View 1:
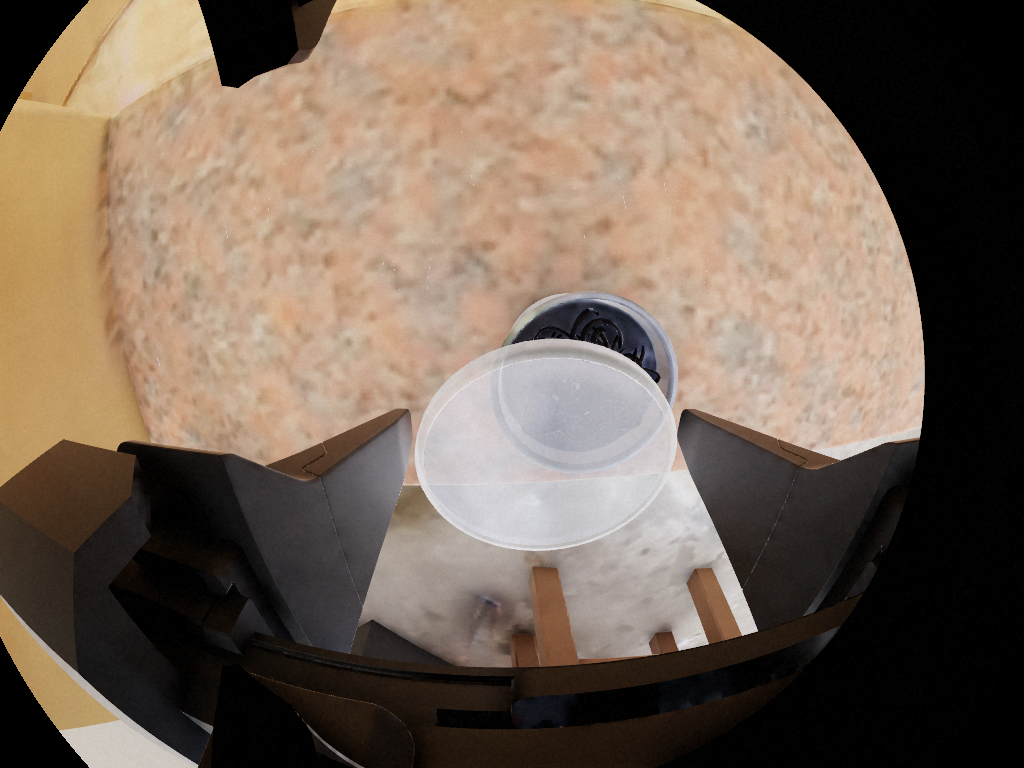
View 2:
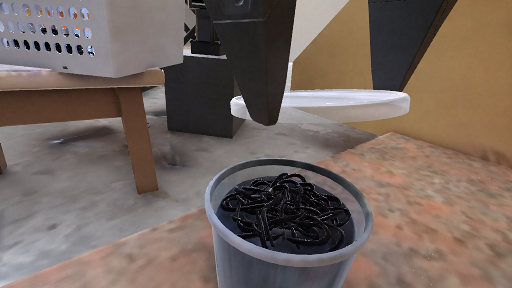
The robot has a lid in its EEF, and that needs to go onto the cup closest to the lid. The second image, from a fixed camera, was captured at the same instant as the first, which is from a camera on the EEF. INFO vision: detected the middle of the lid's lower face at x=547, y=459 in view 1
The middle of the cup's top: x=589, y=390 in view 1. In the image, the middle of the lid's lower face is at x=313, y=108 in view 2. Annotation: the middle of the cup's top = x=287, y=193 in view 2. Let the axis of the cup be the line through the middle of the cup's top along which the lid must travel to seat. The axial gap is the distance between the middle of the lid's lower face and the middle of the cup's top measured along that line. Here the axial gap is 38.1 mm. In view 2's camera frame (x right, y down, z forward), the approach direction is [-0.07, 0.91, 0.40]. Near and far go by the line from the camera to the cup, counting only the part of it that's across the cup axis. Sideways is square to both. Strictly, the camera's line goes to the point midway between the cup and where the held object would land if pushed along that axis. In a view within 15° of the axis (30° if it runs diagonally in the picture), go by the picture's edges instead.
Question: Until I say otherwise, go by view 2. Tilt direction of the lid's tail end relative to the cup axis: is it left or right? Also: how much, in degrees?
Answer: Left, 8 degrees

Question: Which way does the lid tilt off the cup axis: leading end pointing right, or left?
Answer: Right

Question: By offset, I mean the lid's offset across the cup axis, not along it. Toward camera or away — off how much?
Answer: 21.7 mm away from the camera.

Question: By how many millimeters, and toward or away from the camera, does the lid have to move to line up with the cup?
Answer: 21.7 mm toward the camera.

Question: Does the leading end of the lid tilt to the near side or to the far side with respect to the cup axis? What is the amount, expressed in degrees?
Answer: Near side, 7 degrees

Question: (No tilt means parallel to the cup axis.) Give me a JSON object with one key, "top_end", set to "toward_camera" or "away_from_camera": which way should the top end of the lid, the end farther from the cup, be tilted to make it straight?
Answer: {"top_end": "toward_camera"}
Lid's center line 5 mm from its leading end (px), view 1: x=549, y=469
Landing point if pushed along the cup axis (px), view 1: x=537, y=411
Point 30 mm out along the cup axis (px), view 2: x=295, y=136
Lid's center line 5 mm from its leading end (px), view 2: x=313, y=98
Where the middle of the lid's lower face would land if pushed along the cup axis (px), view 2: x=302, y=174
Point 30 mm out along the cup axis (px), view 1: x=607, y=421
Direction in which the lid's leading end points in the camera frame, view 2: [0.04, 0.97, 0.26]

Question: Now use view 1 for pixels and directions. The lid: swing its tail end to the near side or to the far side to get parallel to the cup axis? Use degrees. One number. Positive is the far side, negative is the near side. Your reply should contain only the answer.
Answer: -10

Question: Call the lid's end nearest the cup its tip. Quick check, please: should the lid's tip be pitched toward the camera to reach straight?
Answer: No

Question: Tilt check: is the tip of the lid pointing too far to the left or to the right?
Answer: right
